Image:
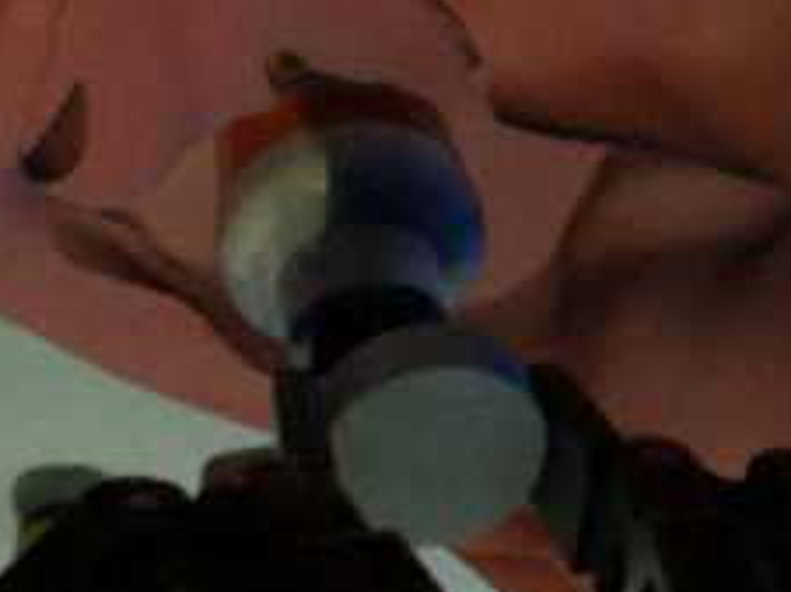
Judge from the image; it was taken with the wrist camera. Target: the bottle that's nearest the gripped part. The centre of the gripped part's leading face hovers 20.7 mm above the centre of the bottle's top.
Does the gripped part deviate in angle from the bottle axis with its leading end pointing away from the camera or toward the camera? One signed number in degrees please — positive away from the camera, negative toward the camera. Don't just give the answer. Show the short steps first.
Leading end at [420, 420]
10 mm back along its center line: [431, 456]
If it were straight, that would be at [430, 467]
The difference has a component of 8.8 px toward the camera
At about 3.29 px/mm, that's 8.8 / 3.29 = 2.7 mm
Its rear end leans asin(2.7 / 10) = 16° that way, so its leading end points away from the camera
So: +16

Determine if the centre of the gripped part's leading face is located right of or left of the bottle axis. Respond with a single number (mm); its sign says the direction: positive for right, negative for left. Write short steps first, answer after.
Leading end at [420, 420], bottle at [368, 341]
Gap along the axis ≈ 20.7 mm
Pushed straight on, it lands at [402, 332]
Its miss has a component of 34.6 px right
Scale that way ≈ 5.32 px/mm
Offset = 34.6 / 5.32 = 6.5 mm
So: +6.5

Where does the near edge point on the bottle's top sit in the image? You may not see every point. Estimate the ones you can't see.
[355, 284]

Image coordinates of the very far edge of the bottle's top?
[379, 391]
